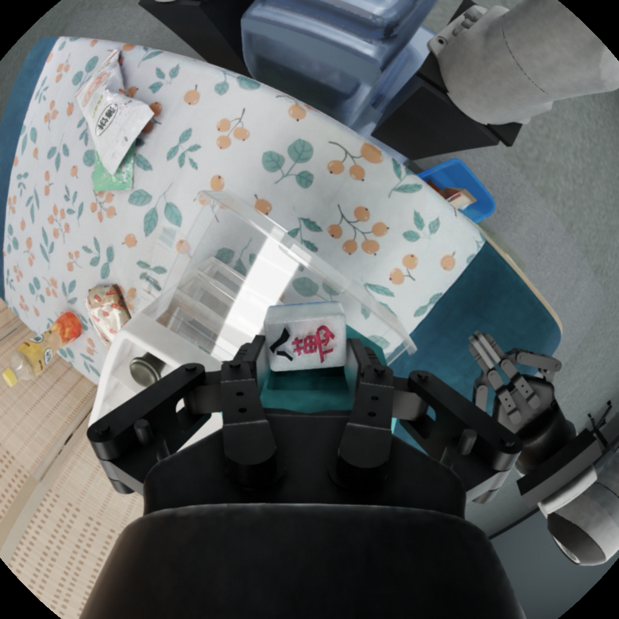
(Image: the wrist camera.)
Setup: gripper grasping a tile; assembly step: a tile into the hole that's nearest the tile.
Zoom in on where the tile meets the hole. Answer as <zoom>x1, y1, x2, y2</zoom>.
<zoom>220, 280, 370, 430</zoom>
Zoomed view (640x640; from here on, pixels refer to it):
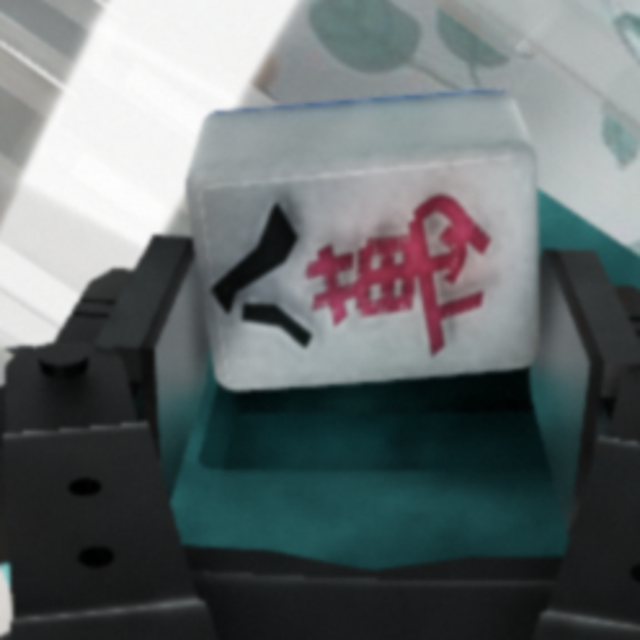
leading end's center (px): (376, 343)
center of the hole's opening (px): (379, 408)
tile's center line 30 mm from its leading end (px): (359, 148)
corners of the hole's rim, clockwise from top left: (226, 353), (546, 349), (558, 467), (195, 468)
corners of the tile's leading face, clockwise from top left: (231, 315), (516, 293), (538, 372), (219, 397)
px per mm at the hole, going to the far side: 4.5
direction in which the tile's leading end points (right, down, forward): [0.07, 0.92, 0.37]
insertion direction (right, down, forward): [0.05, 0.90, 0.43]
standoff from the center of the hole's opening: 7.8 mm
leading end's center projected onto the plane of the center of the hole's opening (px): (379, 387)
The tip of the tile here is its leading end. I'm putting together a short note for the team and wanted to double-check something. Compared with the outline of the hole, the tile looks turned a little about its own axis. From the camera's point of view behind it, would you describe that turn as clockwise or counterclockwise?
Counterclockwise
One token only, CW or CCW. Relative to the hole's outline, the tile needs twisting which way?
CW
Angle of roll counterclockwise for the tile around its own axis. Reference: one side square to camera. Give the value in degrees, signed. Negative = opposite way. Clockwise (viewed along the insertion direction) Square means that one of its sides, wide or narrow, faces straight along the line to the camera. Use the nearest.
-1
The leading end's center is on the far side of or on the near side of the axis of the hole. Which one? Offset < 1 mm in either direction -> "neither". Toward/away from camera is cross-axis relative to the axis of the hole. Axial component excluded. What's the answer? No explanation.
far side
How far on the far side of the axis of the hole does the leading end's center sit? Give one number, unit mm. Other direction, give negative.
4.8
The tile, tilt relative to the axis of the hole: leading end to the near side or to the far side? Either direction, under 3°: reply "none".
near side
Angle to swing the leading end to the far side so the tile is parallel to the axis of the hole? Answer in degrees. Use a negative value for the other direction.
4
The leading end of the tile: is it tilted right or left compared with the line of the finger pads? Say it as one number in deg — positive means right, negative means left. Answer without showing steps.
6
